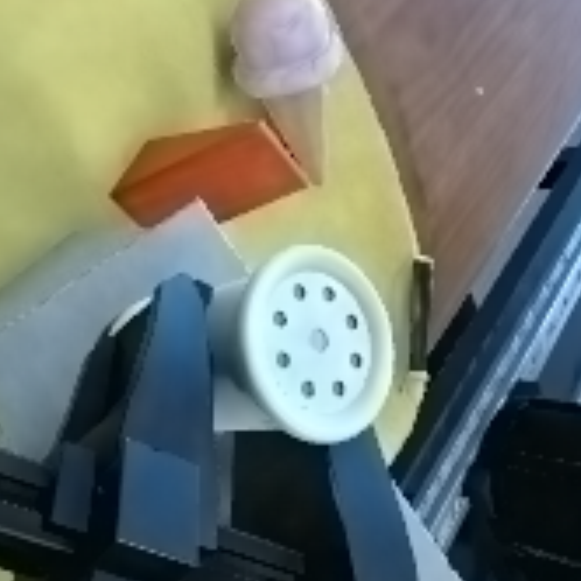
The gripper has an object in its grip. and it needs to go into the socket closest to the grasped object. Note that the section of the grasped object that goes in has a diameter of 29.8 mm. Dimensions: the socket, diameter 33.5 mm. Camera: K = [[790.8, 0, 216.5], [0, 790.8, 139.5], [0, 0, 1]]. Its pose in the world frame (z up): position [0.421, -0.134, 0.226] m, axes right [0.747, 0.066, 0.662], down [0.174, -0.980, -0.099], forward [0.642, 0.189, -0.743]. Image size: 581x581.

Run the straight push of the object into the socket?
No. Tilt the object's rear end 19.5° left and 4.7° toward the bottom of the picture, pivoting on its leading end. Move the object 1.9 mm toward the bottom of the picture. Then guide it straight in.

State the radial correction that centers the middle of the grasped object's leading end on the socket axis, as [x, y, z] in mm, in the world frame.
[0.6, -1.8, 0.6]

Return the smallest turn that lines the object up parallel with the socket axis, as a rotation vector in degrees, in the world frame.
[4, -19, 5]

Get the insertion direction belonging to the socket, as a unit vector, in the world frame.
[0.48, -0.11, -0.87]

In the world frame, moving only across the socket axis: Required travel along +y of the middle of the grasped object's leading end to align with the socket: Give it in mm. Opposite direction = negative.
-1.8
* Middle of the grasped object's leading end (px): (168, 369)
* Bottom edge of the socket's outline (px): (164, 463)
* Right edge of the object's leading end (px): (229, 371)
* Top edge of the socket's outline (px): (167, 298)
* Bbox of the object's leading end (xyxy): [101, 295, 228, 447]
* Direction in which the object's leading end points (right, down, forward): [-0.54, 0.32, 0.78]

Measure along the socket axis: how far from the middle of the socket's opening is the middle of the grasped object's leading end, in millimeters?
Hard to tell when looking along the axis: roughly 0 to 17 mm. A side view would help.
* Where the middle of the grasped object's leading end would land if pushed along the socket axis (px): (162, 369)
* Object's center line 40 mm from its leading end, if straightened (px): (211, 366)
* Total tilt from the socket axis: 20.1°
